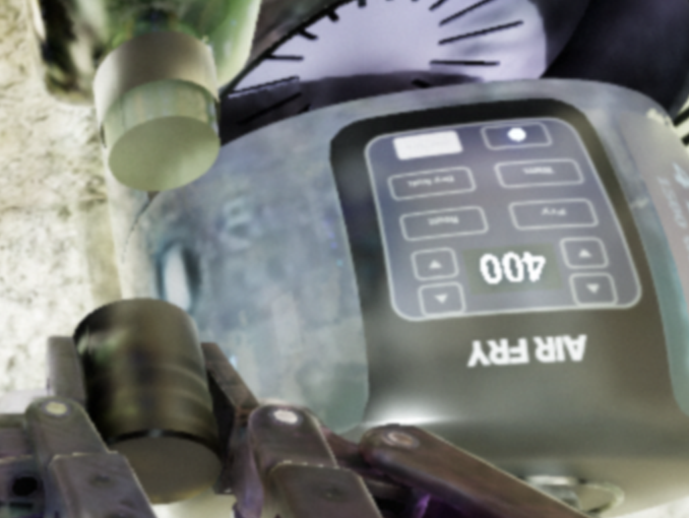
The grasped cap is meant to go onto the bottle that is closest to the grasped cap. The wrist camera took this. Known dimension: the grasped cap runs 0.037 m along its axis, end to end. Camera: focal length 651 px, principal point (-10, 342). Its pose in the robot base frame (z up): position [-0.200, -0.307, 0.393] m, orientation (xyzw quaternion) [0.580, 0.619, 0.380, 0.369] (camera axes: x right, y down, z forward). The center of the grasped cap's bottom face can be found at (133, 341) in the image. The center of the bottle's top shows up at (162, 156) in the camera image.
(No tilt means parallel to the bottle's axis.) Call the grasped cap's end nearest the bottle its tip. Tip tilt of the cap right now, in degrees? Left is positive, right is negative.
+2°
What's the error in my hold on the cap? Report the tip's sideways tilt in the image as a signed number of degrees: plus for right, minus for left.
-2°
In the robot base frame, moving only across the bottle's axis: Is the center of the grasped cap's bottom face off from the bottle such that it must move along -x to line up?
Yes
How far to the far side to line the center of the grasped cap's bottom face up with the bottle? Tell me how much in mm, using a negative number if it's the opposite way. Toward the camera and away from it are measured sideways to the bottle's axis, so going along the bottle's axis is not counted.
-15.4
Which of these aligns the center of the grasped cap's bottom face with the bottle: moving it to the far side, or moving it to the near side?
Near side
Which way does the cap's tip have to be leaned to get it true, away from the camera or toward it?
Toward
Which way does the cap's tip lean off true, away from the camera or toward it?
Away
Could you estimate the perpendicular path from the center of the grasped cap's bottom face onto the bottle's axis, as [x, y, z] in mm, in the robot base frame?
[-18.5, 6.3, 0.0]
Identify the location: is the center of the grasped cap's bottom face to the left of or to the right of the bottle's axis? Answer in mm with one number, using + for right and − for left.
-11.9
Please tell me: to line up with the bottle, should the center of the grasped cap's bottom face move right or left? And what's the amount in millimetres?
Right, 11.9 mm
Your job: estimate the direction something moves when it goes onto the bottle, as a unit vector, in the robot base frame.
[0.00, 0.00, -1.00]
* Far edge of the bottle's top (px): (164, 190)
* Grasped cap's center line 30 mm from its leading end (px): (146, 444)
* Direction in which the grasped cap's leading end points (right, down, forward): [0.05, -0.75, 0.66]
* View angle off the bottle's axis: 49 deg
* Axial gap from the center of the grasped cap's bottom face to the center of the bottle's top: 43.5 mm
